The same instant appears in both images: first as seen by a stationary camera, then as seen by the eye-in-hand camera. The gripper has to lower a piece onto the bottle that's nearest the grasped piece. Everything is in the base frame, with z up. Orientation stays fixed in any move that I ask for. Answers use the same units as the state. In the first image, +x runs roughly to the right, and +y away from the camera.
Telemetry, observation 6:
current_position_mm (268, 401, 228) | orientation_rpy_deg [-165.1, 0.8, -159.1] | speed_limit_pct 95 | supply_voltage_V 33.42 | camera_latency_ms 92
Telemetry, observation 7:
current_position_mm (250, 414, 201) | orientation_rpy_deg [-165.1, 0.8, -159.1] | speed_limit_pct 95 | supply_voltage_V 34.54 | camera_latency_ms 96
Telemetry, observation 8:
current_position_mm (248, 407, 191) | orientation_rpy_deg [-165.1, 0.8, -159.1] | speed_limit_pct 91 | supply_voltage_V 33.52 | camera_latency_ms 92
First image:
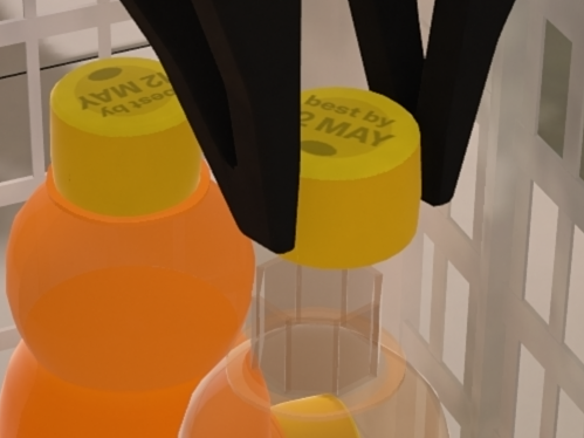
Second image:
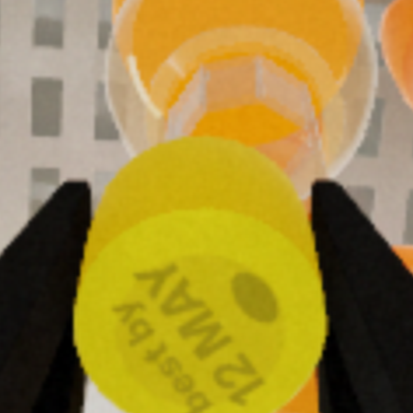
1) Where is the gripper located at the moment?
(248, 407, 191)

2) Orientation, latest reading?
[-165.1, 0.8, -159.1]

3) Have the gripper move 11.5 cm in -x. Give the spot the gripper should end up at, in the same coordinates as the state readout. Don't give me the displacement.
(133, 407, 191)

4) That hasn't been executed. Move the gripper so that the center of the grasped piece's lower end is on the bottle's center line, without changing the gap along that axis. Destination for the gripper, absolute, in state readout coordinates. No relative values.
(244, 400, 191)

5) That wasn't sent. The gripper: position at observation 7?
(250, 414, 201)
